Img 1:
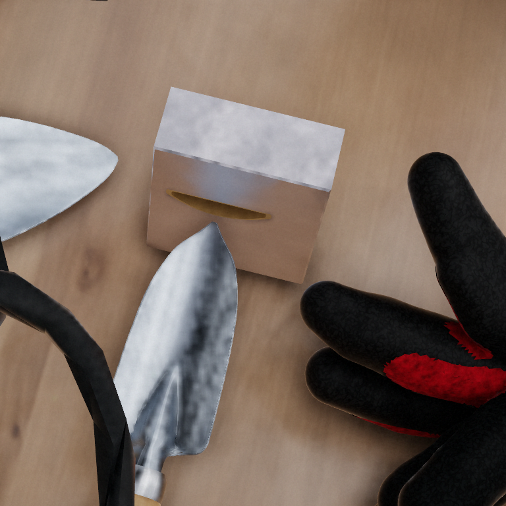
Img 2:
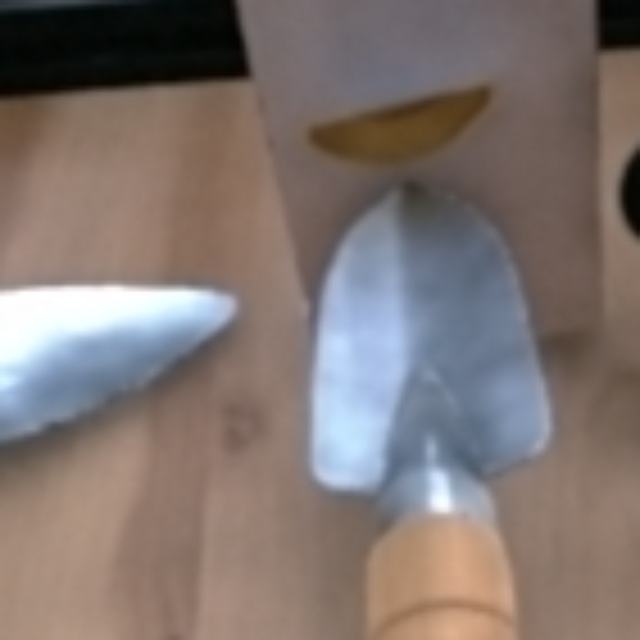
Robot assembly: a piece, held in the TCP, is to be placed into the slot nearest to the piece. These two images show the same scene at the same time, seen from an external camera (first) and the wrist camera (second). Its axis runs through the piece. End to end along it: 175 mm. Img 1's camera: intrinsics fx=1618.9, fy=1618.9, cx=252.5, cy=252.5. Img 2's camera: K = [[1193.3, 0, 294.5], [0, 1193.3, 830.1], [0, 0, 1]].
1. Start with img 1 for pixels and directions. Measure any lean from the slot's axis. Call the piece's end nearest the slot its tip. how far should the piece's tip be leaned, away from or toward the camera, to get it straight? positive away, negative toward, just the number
+7°
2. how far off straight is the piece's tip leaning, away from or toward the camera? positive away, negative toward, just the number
-7°
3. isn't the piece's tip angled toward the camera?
yes
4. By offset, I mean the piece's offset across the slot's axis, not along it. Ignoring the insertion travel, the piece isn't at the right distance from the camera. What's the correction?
Bring it closer to the camera.
